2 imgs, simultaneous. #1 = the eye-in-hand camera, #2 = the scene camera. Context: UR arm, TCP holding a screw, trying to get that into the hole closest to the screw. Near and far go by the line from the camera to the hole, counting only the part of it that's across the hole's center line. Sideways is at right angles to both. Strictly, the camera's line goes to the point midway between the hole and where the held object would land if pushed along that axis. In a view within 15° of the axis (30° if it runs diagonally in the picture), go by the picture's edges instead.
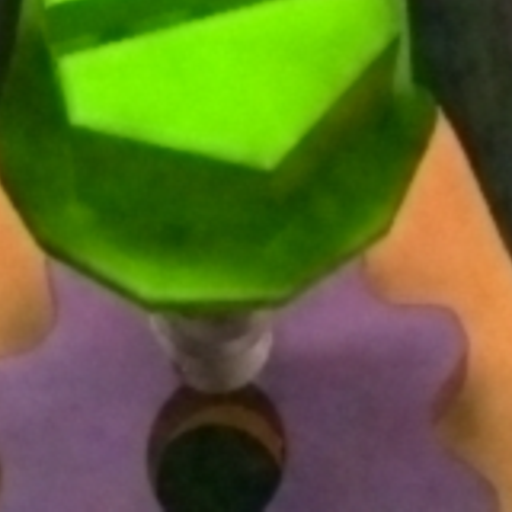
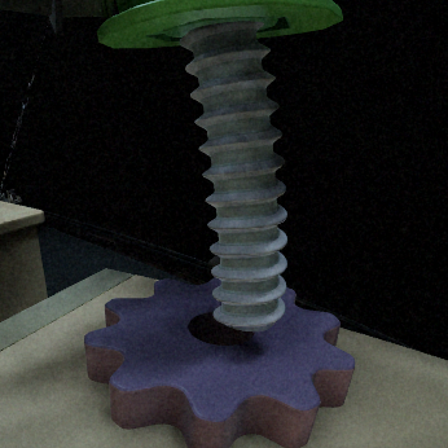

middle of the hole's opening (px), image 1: x=215, y=450
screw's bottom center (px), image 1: x=216, y=332
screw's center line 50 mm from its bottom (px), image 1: x=221, y=61
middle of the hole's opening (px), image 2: x=221, y=326
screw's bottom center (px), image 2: x=244, y=320
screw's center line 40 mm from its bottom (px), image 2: x=224, y=73
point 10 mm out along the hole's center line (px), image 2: x=224, y=279
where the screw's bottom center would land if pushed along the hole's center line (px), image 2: x=241, y=348
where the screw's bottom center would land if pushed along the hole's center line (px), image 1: x=221, y=355
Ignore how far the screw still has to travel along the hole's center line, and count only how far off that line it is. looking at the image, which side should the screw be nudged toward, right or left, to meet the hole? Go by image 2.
left
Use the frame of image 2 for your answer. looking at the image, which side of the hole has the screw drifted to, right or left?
right
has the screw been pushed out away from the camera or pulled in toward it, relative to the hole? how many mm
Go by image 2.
pulled in toward the camera, 7.2 mm
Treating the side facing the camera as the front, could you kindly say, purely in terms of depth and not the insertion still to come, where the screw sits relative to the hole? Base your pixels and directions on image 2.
In front of it
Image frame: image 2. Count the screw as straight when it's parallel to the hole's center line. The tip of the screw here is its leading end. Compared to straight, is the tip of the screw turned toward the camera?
No
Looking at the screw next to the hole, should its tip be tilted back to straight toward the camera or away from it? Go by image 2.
Its tip should be tilted back toward the camera.
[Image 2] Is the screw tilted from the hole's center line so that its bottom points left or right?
right
